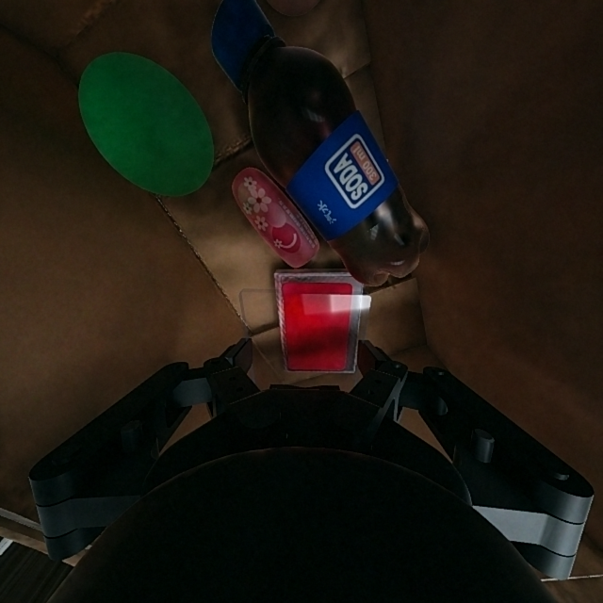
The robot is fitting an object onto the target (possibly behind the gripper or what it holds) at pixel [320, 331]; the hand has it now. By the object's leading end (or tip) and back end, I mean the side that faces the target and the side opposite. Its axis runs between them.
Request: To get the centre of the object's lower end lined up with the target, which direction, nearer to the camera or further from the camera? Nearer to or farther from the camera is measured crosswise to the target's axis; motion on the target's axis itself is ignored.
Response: Further
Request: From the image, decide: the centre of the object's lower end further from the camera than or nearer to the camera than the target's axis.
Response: Nearer
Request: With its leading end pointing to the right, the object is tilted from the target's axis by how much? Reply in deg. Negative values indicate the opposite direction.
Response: 0
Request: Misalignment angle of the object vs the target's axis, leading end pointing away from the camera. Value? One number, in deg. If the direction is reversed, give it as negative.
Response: 0
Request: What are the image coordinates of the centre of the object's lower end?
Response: [305, 363]
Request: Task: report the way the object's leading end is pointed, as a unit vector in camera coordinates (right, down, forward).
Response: [0.02, -0.46, 0.89]
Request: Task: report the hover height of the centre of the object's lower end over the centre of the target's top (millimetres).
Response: 52.1 mm
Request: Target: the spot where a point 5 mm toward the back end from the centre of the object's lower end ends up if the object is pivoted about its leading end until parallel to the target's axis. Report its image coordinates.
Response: [305, 368]
